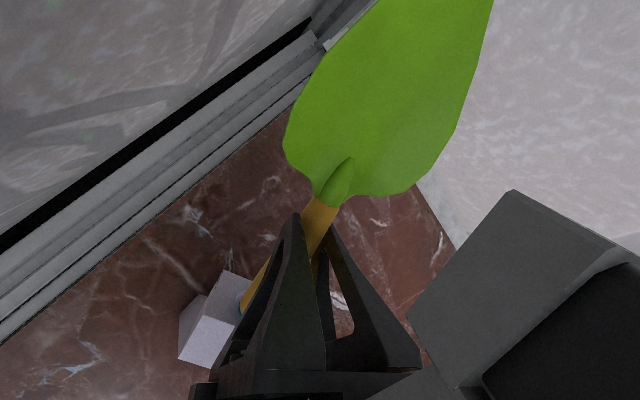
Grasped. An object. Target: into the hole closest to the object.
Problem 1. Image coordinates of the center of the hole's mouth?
[253, 306]
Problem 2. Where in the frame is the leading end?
[256, 310]
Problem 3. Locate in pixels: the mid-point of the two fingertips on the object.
[307, 222]
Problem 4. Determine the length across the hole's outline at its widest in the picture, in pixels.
39
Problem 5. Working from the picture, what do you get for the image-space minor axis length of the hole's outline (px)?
31
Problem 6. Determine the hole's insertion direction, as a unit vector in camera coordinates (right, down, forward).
[-0.51, 0.77, 0.37]
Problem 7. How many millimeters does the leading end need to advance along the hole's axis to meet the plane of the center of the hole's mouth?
7.2 mm
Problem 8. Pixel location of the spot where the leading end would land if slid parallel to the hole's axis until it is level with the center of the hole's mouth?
[252, 316]
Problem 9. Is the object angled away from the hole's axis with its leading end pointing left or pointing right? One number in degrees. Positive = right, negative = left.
1
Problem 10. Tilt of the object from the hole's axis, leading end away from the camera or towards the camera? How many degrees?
7° away
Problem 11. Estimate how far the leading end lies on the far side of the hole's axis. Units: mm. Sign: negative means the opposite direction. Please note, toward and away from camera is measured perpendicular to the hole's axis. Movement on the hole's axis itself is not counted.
-8.1
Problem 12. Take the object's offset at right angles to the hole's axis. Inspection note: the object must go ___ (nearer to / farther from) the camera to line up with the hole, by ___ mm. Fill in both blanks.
Farther from, 8.1 mm
